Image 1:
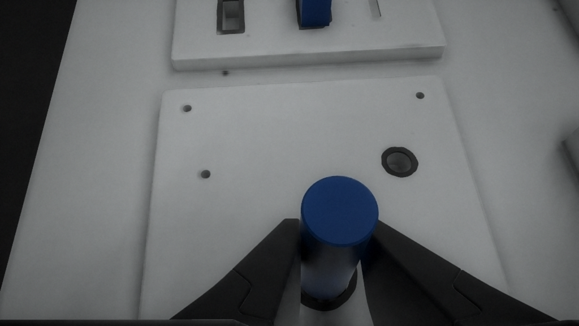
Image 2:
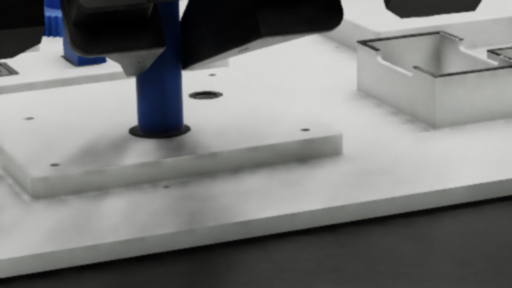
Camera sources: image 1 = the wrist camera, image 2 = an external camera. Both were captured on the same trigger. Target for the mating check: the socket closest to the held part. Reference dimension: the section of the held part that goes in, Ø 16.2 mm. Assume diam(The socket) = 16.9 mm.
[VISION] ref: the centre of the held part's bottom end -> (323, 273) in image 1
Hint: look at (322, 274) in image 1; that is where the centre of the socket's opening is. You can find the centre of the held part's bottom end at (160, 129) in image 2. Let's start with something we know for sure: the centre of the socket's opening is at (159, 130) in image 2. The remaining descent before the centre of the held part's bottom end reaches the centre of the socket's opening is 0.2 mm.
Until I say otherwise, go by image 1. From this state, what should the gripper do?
It's lined up and straight, so guide it straight in.
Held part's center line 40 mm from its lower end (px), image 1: (335, 225)
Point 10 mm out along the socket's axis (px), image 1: (324, 264)
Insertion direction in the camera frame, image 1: [0.00, 0.50, 0.87]
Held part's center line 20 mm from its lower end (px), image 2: (158, 74)
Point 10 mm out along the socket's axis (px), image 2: (158, 102)
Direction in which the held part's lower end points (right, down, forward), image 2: [0.03, 0.96, 0.28]
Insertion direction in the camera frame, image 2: [0.03, 0.96, 0.28]
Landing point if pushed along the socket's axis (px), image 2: (160, 129)
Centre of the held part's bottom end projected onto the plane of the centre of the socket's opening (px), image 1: (323, 273)
